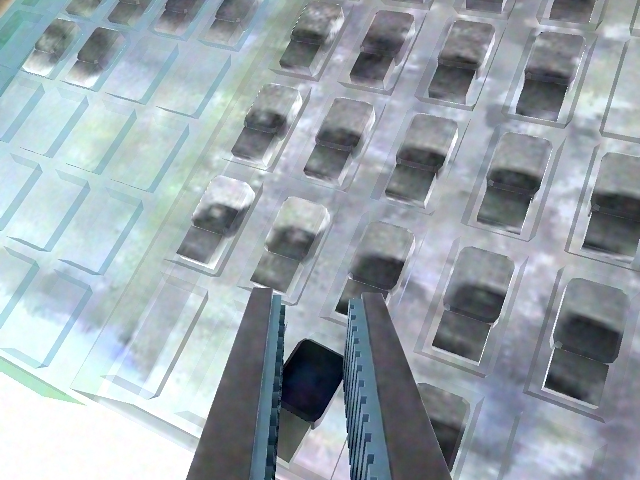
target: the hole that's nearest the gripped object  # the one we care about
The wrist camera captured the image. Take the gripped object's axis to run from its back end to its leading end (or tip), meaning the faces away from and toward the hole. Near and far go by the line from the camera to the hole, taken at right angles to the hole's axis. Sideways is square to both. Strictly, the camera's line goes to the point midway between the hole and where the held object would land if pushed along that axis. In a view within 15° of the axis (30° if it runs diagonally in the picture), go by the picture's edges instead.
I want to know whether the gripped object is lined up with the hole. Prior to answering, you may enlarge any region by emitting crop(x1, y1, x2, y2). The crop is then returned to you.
crop(180, 220, 440, 480)
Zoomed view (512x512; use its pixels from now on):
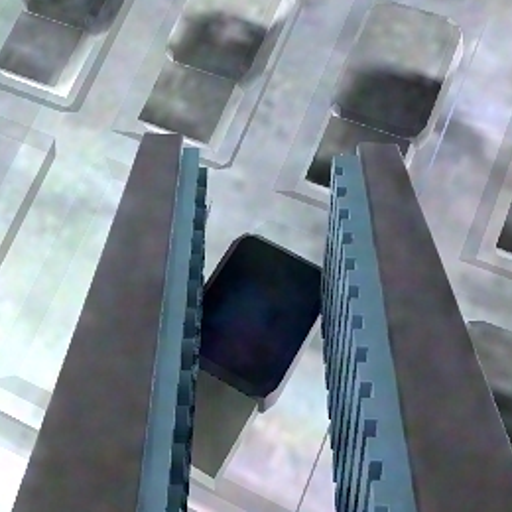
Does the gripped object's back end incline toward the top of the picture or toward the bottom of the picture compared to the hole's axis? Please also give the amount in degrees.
Up, 20°
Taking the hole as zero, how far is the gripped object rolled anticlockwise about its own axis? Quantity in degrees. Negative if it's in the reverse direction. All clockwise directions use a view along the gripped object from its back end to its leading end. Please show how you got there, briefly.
Across its leading end, its midline runs from [184, 336] to [283, 392]
Matched to the hole, that would run from [182, 339] to [284, 389]
So it's rolled about 4° clockwise
Final answer: -4
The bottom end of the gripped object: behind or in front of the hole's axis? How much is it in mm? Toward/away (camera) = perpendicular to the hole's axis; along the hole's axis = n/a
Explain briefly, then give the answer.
Leading end at [233, 364], hole at [274, 364]
Gap along the axis ≈ 5.3 mm
Pushed straight in, it lands at [243, 369]
Its miss has a component of 24.9 px away from the viewer
Scale that way ≈ 7.45 px/mm
Offset = 24.9 / 7.45 = 3.3 mm
Final answer: Behind, 3.3 mm
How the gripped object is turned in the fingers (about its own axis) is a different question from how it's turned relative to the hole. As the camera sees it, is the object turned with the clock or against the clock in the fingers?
with
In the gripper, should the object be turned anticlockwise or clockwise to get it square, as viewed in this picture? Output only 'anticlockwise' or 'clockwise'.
anticlockwise
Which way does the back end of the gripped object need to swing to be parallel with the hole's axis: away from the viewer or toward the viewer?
Away
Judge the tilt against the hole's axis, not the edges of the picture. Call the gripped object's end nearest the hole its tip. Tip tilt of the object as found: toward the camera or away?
As found, the tip is tilted 8° away from the camera.
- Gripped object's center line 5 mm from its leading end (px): [233, 348]
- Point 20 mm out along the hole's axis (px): [233, 340]
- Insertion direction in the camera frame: [0.23, 0.41, 0.88]
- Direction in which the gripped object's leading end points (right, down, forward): [-0.05, 0.63, 0.78]
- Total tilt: 21°
